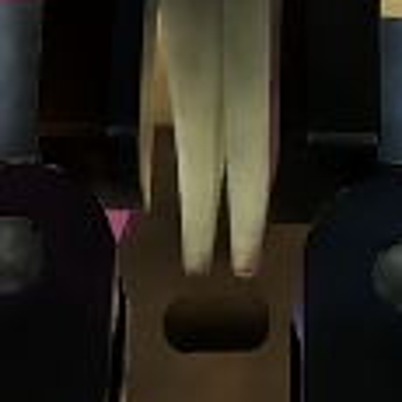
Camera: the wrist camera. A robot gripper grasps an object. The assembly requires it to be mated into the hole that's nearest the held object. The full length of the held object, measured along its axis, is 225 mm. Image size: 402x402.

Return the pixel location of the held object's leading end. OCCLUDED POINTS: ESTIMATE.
(221, 267)

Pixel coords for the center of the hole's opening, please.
(216, 323)

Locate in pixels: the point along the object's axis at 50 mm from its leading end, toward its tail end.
(224, 151)

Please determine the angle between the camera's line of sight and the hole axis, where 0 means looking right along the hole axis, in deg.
23°

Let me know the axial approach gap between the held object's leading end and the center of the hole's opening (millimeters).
1.6 mm

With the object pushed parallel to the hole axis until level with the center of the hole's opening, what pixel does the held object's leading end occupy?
(222, 271)

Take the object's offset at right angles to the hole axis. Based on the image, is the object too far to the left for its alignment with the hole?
No

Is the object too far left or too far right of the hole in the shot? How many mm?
Right, 2.2 mm

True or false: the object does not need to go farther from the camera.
True

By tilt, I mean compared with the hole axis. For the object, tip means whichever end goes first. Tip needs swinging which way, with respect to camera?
Toward the camera.

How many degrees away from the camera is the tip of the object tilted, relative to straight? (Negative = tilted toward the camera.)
10°

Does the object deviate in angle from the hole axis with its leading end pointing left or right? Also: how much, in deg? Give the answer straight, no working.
Left, 3°

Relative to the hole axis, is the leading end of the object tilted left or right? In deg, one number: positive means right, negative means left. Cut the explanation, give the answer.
-3
